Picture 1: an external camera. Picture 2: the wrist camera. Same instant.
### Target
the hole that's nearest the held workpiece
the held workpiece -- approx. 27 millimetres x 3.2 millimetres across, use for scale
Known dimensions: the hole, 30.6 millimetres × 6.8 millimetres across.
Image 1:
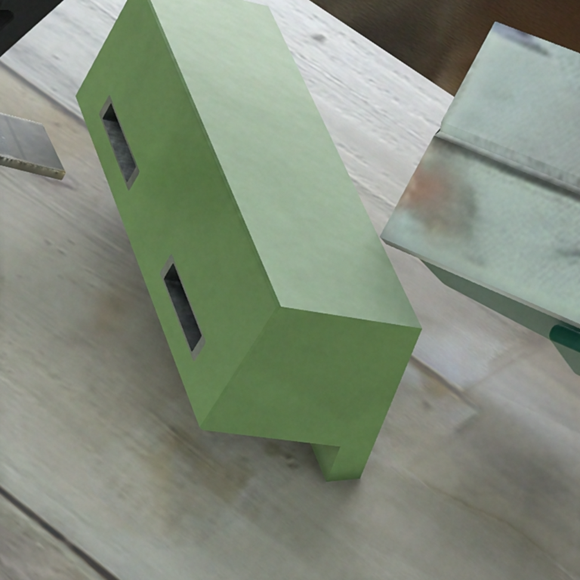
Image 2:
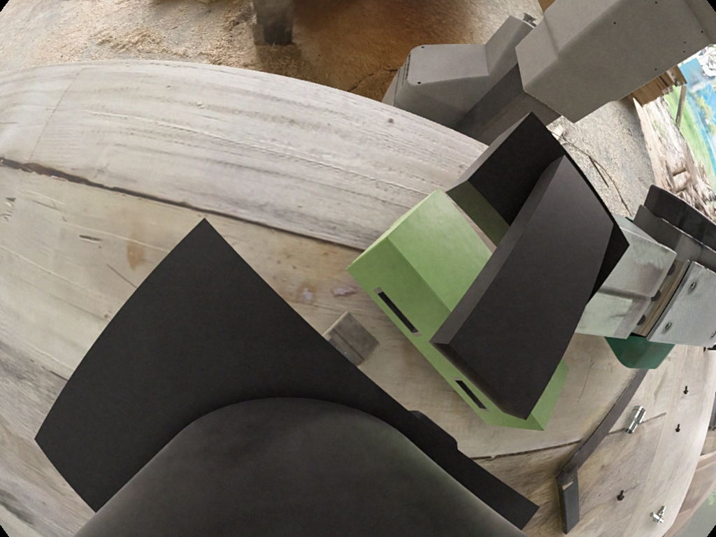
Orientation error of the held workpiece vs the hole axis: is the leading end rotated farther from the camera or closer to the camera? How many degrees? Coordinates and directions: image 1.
2° farther
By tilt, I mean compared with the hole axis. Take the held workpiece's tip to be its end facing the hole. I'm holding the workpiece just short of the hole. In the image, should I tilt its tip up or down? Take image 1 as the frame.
Up
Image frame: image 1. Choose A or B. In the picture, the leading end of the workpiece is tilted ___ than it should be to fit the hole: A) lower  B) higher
A
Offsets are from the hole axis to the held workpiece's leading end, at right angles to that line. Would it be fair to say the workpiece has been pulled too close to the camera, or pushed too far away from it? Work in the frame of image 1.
pushed
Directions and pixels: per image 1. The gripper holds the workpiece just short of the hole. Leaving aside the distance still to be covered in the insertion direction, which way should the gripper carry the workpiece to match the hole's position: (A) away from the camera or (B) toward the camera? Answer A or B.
B
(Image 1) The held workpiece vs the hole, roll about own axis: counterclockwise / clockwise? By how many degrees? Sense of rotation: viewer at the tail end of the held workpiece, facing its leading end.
6° counterclockwise
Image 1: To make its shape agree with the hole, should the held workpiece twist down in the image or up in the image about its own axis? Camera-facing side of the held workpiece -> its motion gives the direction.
down
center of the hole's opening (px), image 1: (118, 142)
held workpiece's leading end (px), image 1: (52, 151)
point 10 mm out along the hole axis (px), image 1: (90, 136)
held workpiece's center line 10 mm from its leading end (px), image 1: (24, 144)
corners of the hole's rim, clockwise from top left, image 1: (111, 102), (136, 166), (126, 183), (102, 118)
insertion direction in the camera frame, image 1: [0.84, 0.13, 0.53]
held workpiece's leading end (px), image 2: (363, 327)
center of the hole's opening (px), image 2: (398, 313)
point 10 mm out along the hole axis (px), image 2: (387, 325)
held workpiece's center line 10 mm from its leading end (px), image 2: (352, 340)
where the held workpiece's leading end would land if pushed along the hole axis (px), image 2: (380, 309)
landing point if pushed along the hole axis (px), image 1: (97, 160)
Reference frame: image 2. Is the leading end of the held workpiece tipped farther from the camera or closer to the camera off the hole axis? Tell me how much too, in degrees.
4° farther
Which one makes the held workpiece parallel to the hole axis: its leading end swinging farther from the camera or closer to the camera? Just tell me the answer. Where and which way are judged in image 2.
closer
